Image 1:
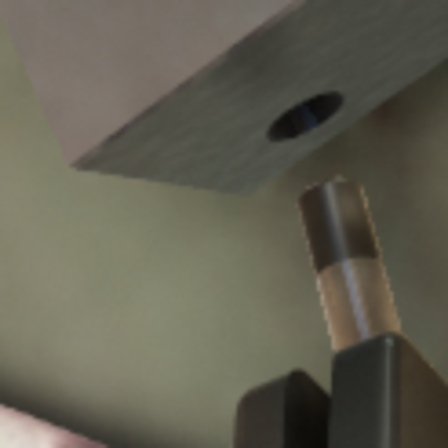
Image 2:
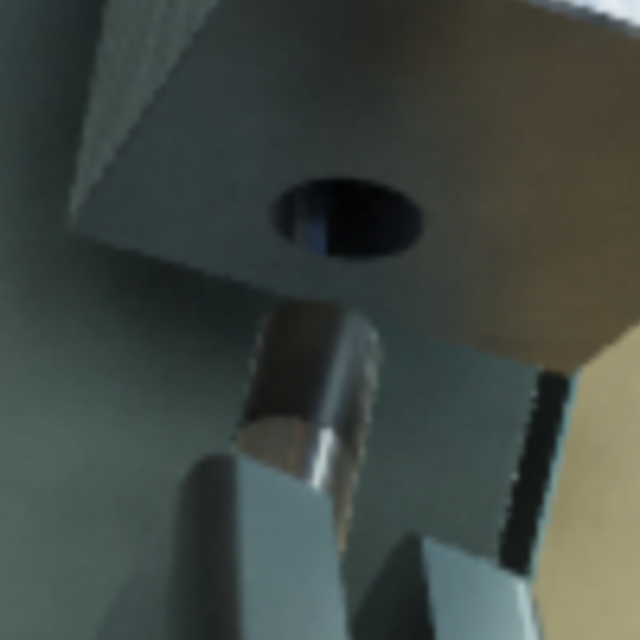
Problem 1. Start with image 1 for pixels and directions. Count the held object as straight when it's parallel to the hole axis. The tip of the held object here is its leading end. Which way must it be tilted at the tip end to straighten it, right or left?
left
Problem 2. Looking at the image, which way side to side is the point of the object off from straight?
Right
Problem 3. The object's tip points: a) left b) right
b
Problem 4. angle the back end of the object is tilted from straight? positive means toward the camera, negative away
+6°
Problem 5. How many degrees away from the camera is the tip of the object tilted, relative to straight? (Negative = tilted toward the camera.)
6°
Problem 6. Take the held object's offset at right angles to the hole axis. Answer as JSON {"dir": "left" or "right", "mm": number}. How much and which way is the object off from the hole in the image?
{"dir": "left", "mm": 2}
